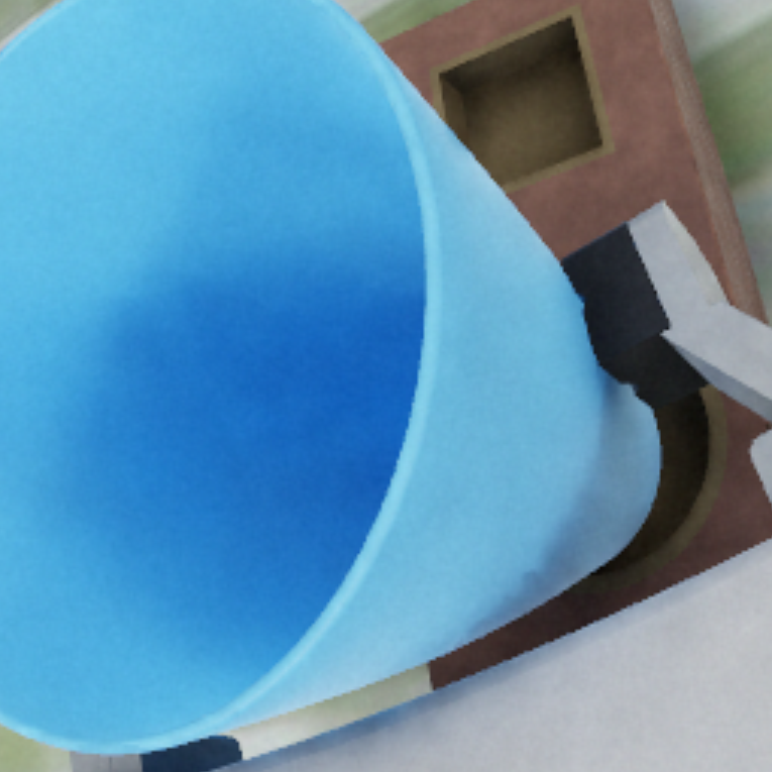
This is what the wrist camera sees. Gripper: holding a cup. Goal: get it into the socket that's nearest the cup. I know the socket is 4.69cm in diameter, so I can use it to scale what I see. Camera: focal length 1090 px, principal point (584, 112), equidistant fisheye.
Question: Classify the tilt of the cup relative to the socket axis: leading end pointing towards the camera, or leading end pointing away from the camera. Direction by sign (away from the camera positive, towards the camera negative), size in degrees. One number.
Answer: 4
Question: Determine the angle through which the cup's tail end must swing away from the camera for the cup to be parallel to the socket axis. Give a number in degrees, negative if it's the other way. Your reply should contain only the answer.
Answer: 4
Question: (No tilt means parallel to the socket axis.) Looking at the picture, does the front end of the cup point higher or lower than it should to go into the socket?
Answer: higher
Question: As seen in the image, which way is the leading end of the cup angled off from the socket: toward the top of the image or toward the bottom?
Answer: top
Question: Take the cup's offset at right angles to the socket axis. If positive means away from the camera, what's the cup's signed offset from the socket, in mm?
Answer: +2.7 mm
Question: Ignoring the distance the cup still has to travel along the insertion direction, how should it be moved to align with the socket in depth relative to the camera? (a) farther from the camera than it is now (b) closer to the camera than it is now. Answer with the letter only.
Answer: b
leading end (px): (546, 461)
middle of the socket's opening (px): (584, 447)
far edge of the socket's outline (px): (479, 407)
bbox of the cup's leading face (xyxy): [439, 344, 663, 581]
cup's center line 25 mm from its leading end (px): (484, 446)
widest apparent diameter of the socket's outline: 257 px
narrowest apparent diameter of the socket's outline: 234 px
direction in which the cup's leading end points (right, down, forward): [0.35, 0.38, 0.86]
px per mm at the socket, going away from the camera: 5.0
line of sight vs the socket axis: 25°
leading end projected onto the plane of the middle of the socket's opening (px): (562, 467)
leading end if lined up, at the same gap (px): (569, 441)
